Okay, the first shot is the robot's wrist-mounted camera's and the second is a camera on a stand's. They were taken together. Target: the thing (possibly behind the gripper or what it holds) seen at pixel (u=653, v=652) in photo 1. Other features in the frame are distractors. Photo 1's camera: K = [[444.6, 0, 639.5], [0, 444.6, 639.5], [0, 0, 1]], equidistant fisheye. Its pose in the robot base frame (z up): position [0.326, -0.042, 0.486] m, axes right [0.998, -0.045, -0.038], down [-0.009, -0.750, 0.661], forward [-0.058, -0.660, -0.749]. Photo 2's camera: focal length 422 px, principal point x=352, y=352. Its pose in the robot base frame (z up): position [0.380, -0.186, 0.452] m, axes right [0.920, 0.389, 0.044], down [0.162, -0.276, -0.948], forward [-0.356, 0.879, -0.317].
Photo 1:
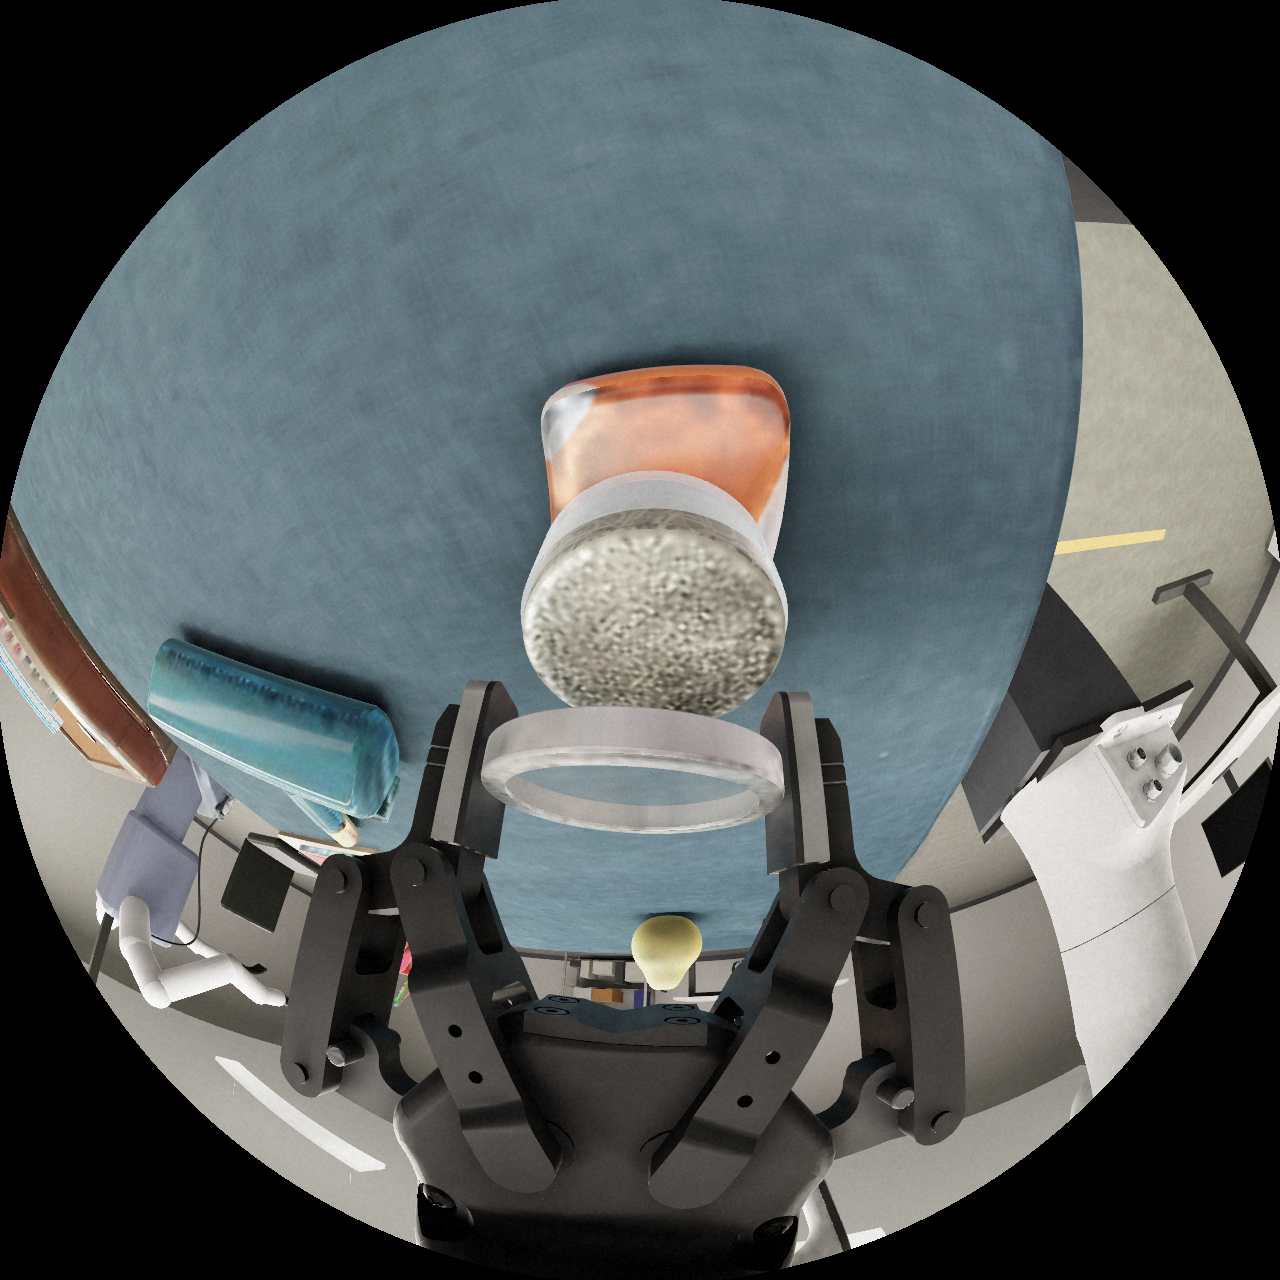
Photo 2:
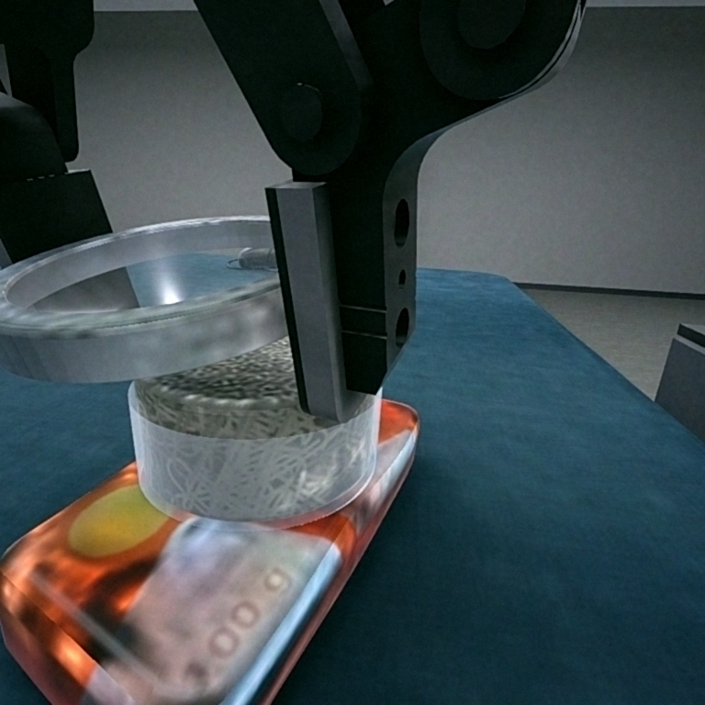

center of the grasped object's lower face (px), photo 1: x=633, y=771
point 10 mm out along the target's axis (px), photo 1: x=652, y=688
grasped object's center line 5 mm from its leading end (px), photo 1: x=632, y=793
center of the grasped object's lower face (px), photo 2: x=185, y=293
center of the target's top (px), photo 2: x=261, y=354
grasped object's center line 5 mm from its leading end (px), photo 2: x=178, y=268
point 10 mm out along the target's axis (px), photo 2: x=260, y=313
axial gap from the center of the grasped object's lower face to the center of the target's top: 17.2 mm
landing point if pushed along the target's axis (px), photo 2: x=192, y=375
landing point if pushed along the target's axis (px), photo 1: x=636, y=709
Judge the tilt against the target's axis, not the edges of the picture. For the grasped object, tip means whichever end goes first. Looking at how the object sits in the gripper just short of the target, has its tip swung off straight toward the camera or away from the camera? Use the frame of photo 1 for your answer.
Its tip has swung 13° toward the camera.
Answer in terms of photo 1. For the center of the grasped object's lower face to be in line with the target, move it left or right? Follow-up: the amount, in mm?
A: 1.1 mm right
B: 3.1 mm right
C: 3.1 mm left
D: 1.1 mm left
B
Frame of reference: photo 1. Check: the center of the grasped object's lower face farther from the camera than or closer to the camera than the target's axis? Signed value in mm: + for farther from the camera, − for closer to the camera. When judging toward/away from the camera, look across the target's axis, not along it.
18.8
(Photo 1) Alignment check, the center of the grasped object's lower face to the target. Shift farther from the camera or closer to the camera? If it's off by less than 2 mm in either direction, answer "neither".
closer
